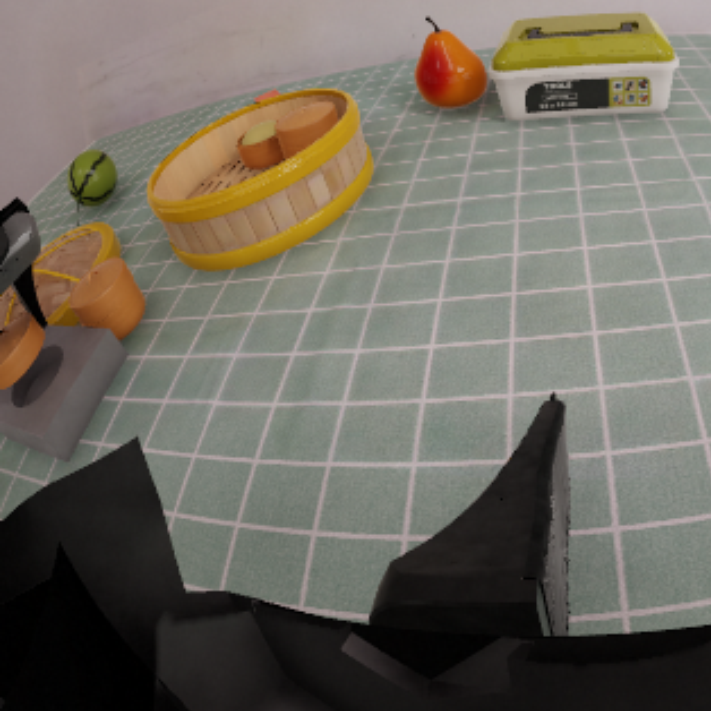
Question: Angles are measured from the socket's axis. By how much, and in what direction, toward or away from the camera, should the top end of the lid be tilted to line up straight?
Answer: 3° toward the camera
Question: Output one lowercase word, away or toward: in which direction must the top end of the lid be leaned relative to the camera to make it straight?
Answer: toward
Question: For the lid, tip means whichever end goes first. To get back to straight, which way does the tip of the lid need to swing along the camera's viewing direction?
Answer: Away from the camera
